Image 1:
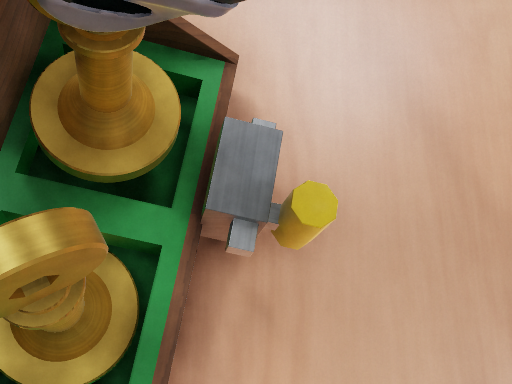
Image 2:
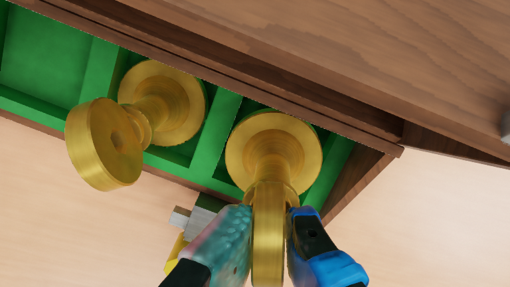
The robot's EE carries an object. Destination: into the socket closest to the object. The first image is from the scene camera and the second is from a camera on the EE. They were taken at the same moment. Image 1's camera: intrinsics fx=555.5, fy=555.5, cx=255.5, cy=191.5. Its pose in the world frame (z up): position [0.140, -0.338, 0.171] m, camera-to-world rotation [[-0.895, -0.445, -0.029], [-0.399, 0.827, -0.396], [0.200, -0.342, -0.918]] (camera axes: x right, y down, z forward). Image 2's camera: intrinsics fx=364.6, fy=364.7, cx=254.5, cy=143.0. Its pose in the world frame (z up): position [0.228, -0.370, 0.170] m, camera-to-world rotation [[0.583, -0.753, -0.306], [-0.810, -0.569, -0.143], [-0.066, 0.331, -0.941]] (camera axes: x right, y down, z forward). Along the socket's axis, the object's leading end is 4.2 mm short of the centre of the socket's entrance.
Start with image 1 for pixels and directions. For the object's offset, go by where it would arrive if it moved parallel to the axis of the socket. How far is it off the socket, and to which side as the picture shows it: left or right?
1.8 mm to the left

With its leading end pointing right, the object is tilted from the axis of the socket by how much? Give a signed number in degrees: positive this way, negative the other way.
-1

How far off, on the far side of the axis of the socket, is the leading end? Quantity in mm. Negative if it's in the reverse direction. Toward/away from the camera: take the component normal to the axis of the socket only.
-0.1
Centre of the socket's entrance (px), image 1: (115, 123)
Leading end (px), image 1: (107, 117)
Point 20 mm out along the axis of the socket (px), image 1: (112, 87)
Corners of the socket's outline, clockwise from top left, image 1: (61, 42), (203, 79), (172, 209), (13, 172)
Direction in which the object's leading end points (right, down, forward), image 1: [-0.22, 0.34, 0.91]
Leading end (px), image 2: (273, 153)
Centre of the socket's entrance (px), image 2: (273, 153)
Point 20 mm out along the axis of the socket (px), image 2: (272, 172)
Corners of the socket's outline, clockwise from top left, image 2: (245, 89), (341, 128), (299, 211), (211, 177)
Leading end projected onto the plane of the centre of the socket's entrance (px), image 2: (273, 150)
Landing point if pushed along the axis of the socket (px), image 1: (108, 123)

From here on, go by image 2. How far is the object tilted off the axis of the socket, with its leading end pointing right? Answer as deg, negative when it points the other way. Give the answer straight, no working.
0

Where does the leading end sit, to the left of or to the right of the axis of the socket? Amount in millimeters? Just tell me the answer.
Left, 0.1 mm
